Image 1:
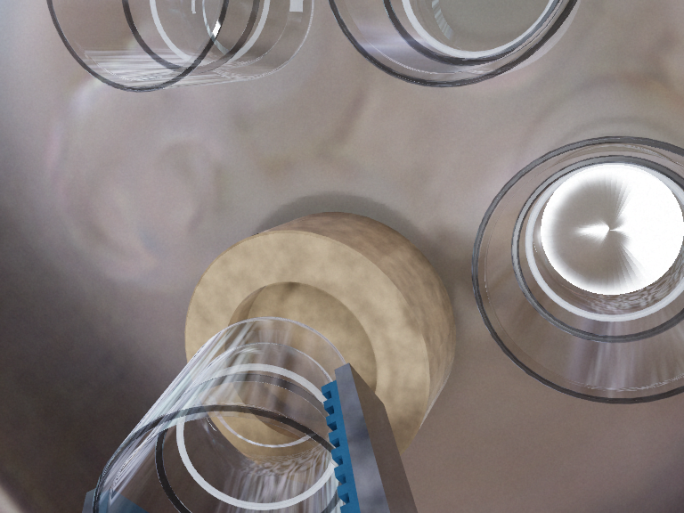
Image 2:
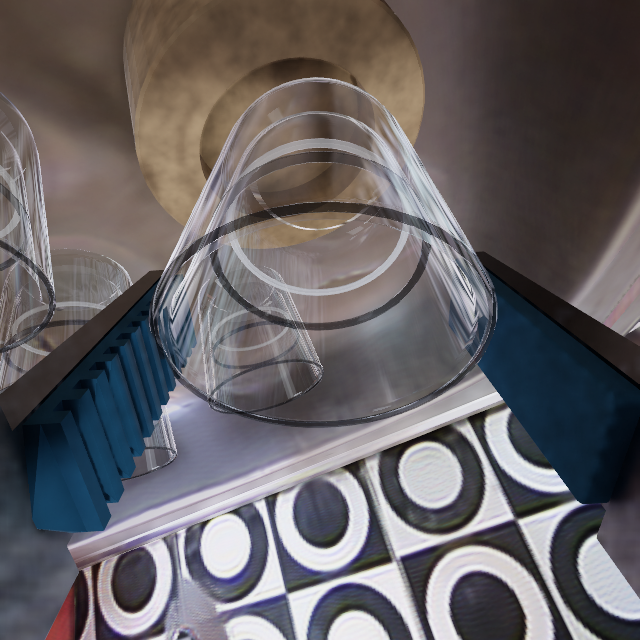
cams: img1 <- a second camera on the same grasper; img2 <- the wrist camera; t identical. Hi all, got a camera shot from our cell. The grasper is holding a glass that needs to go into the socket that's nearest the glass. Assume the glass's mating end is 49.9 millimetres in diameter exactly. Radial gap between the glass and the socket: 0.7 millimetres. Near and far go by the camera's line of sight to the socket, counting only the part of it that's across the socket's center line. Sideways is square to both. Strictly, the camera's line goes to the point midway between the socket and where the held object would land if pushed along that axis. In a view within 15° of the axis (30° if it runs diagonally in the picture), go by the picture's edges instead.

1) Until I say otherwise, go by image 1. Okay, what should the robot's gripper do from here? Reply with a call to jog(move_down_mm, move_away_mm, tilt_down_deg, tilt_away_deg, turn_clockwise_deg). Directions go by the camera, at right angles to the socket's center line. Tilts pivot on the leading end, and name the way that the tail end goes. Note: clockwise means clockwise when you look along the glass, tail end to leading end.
jog(-1.3, -4.2, -16, 13, 0)
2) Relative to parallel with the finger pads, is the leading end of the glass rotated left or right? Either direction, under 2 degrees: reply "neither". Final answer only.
neither
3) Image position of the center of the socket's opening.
(297, 363)
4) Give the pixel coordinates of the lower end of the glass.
(272, 390)
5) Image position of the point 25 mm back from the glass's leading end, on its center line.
(259, 437)
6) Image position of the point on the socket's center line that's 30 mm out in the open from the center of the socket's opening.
(248, 404)
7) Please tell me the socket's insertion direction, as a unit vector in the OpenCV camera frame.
[0.37, -0.22, 0.90]
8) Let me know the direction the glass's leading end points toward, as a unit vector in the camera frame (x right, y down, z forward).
[0.03, -0.28, 0.96]
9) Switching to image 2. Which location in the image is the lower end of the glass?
(316, 171)
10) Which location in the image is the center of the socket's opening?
(291, 152)
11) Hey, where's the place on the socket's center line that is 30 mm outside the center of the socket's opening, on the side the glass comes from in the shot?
(323, 227)
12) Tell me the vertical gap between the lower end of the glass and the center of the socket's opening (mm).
12.5
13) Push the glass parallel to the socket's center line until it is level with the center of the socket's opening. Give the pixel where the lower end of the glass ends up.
(303, 142)
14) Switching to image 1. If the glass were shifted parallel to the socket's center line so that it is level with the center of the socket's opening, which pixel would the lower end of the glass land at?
(291, 373)
